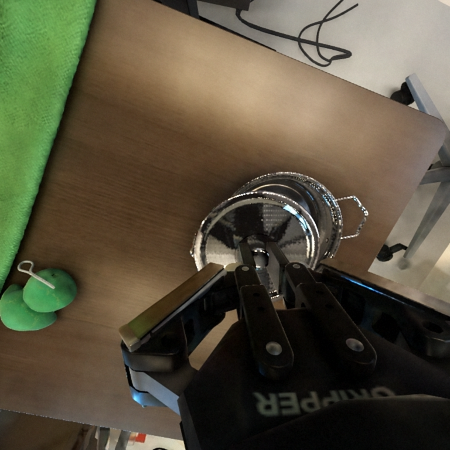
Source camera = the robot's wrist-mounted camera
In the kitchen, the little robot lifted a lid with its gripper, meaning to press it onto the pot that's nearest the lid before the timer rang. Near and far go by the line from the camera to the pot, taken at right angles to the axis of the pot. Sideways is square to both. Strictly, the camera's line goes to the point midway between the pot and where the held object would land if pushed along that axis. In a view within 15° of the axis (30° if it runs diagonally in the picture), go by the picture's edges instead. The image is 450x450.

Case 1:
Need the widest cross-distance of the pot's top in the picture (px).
129 px
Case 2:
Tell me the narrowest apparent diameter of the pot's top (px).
116 px
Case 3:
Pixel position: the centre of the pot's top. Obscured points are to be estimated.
x=279, y=236
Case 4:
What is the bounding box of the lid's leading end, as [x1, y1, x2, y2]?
[194, 190, 318, 303]
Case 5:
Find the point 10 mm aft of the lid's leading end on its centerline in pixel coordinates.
x=258, y=258
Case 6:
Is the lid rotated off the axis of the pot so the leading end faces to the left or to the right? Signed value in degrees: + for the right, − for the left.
1
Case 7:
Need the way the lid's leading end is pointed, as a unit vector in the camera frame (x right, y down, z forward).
[-0.01, -0.33, 0.94]
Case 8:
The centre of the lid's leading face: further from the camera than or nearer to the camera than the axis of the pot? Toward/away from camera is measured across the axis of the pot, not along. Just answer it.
Further
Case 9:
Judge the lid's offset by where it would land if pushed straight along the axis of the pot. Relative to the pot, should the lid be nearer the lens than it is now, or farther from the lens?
Nearer
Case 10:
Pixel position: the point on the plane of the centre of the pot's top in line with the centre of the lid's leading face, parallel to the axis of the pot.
x=256, y=251
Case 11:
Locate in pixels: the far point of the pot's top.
x=303, y=284
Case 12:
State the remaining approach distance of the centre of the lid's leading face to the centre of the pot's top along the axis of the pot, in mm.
1.8 mm
